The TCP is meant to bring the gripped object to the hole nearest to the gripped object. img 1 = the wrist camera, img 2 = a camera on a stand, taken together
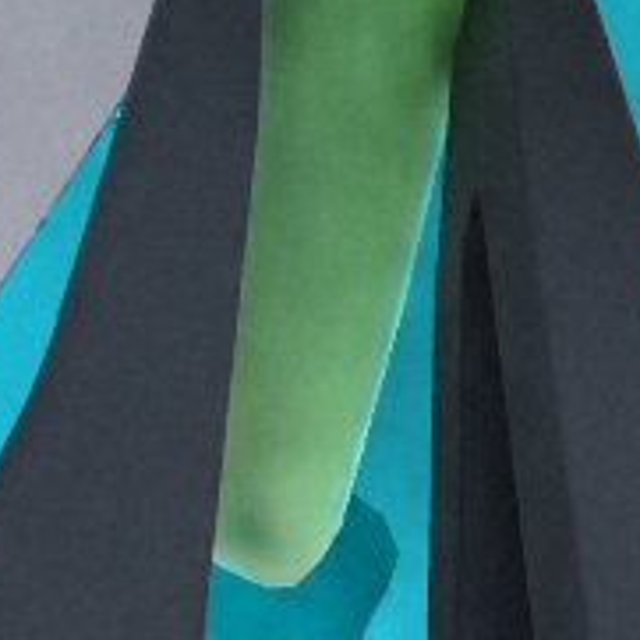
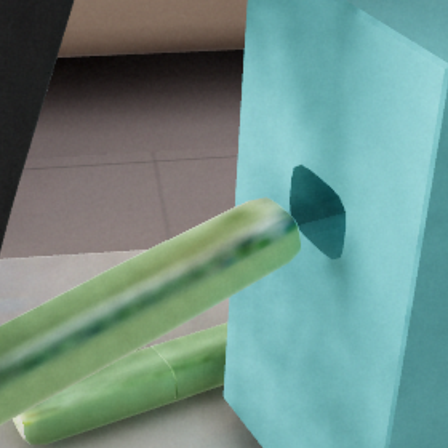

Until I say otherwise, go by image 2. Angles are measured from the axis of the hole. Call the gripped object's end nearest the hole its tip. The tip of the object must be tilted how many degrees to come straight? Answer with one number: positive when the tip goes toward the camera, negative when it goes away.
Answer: -8°
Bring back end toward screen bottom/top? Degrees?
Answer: Toward screen top, 12°
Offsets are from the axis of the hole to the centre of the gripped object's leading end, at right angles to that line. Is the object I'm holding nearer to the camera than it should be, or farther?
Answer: It's nearer than it should be.
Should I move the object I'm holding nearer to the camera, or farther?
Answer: I should move it farther.
